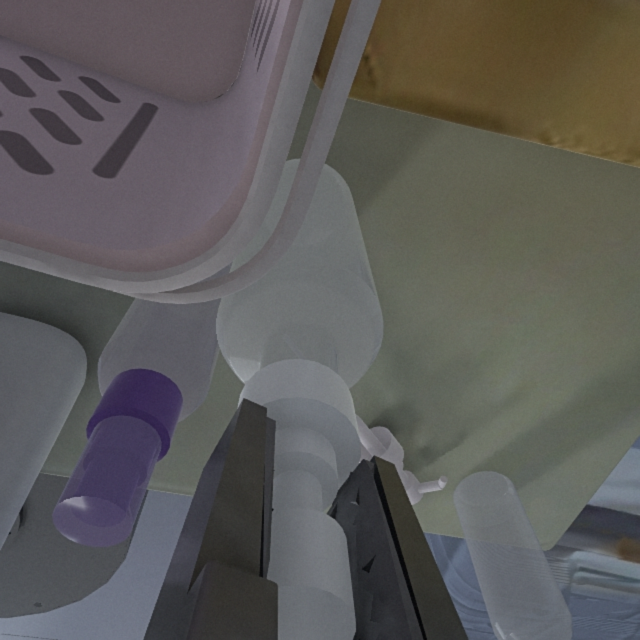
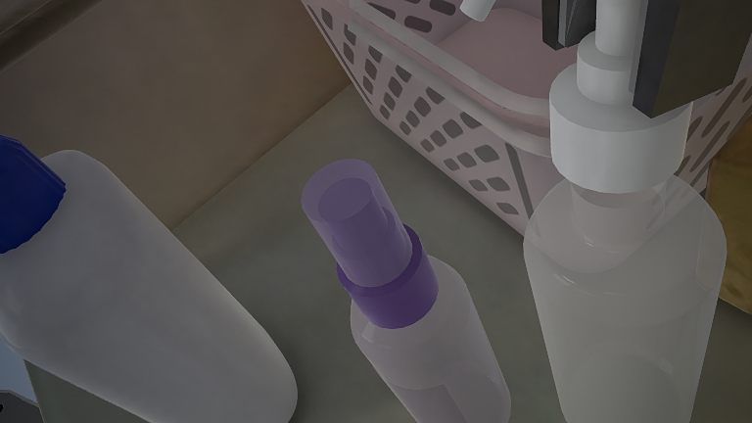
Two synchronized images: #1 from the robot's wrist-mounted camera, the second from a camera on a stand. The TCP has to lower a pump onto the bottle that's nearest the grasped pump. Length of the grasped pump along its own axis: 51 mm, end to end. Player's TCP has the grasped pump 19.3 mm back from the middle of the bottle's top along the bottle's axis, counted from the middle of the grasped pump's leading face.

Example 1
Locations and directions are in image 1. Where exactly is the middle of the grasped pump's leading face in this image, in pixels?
(296, 408)

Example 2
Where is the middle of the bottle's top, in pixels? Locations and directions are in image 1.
(299, 359)

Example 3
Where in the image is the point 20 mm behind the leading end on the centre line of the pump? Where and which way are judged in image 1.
(293, 471)

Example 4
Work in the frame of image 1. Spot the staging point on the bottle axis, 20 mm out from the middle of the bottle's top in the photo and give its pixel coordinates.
(298, 412)

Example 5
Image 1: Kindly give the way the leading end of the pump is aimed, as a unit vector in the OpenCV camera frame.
[-0.01, -0.41, 0.91]

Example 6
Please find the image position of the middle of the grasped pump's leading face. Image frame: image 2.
(615, 151)

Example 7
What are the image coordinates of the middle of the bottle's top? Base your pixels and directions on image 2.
(618, 210)

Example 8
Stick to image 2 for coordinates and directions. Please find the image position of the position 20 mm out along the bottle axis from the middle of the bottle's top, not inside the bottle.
(616, 151)

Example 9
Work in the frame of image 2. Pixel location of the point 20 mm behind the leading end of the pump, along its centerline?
(617, 69)

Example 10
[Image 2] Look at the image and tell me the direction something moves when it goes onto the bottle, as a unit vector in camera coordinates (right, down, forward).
[0.32, 0.60, 0.74]

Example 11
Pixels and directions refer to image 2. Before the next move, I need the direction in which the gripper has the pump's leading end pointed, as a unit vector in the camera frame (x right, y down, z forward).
[0.26, 0.67, 0.69]

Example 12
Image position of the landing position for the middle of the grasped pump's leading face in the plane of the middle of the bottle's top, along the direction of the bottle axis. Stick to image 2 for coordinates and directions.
(616, 208)

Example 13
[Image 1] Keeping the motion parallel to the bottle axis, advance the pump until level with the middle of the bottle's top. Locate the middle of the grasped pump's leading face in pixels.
(297, 357)

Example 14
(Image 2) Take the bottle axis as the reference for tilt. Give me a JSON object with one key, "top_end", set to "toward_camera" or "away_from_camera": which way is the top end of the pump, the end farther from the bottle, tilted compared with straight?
{"top_end": "away_from_camera"}

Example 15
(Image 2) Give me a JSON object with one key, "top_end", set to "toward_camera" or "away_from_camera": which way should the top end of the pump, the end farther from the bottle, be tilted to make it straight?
{"top_end": "toward_camera"}

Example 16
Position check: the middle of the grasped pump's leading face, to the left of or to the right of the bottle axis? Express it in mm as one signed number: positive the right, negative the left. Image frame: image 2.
-0.3

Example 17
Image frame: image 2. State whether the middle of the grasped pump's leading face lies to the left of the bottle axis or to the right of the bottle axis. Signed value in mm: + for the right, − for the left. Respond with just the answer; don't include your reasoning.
-0.3

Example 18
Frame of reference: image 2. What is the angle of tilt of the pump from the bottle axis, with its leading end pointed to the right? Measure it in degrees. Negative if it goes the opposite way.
-2.0

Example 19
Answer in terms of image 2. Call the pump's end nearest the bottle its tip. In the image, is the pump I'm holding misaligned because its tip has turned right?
No

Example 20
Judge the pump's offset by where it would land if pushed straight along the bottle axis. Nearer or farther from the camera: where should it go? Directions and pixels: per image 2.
nearer
